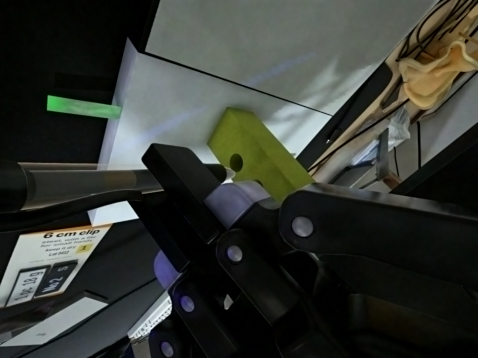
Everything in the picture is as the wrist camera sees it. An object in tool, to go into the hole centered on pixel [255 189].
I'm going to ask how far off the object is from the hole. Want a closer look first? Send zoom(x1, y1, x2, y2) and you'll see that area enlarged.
zoom(180, 110, 280, 210)
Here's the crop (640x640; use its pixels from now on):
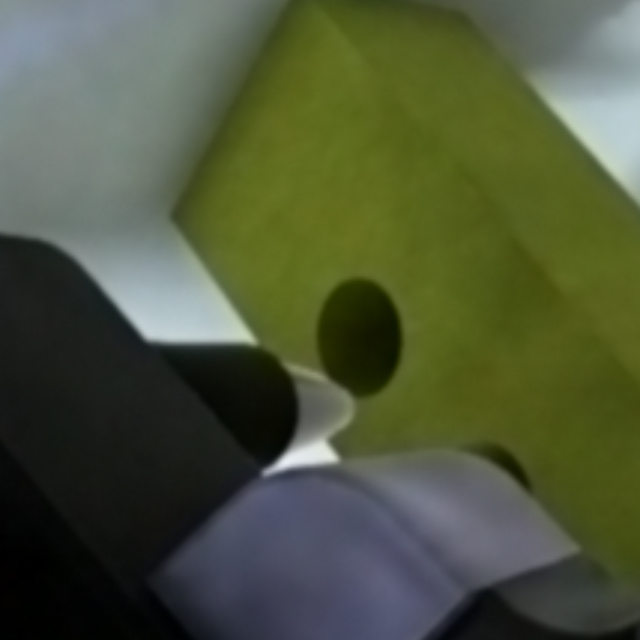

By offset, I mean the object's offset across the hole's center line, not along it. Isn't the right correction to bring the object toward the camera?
Yes

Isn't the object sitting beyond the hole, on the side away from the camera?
Yes

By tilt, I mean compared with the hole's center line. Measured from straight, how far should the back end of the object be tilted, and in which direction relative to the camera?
19°, away from the camera

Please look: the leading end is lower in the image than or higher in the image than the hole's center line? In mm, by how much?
Higher, 11.0 mm

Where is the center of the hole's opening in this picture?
x=482, y=504

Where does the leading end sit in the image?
x=336, y=407

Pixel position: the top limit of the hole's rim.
x=474, y=439

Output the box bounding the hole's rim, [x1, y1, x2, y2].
[433, 440, 533, 569]

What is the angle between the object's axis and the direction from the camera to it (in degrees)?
26 deg

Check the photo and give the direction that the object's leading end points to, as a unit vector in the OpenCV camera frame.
[0.42, -0.04, 0.91]

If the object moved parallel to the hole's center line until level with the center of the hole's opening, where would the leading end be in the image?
x=437, y=399

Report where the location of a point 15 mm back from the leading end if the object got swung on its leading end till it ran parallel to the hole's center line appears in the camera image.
x=212, y=417

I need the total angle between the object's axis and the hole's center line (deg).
19 deg
